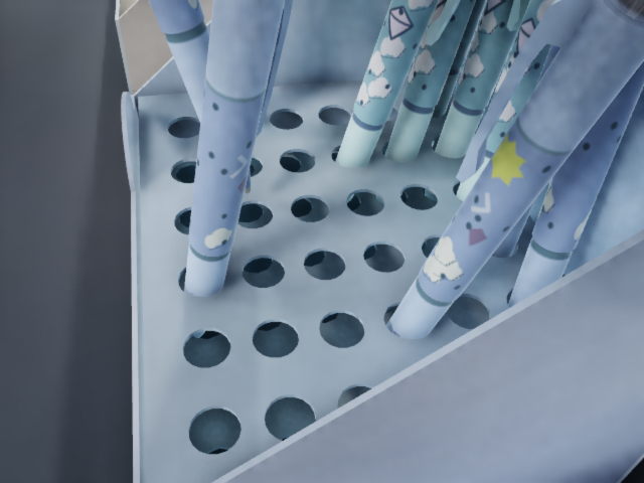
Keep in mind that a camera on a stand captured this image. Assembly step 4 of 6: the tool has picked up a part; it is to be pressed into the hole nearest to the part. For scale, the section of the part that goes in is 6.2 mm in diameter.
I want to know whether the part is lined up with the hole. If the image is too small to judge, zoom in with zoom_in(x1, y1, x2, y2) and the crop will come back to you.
zoom_in(190, 140, 300, 250)
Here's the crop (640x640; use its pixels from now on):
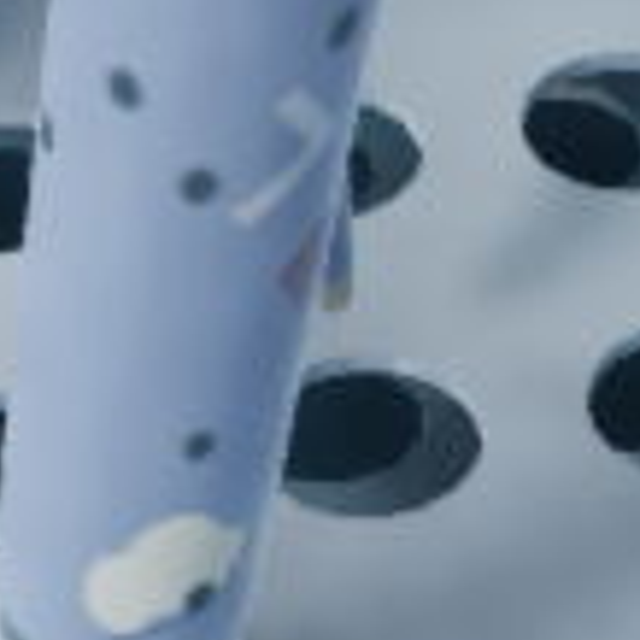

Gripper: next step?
Swing the part's upper end 15° right and 5° closer to the camera, pivoting on its leading end. Move the part 3.9 mm closer to the camera. Then slide it straight in.
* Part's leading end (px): (332, 299)
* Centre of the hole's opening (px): (367, 436)
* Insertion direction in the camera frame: [-0.04, 0.69, 0.72]
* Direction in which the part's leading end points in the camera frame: [0.22, 0.72, 0.66]
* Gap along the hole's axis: 5.8 mm
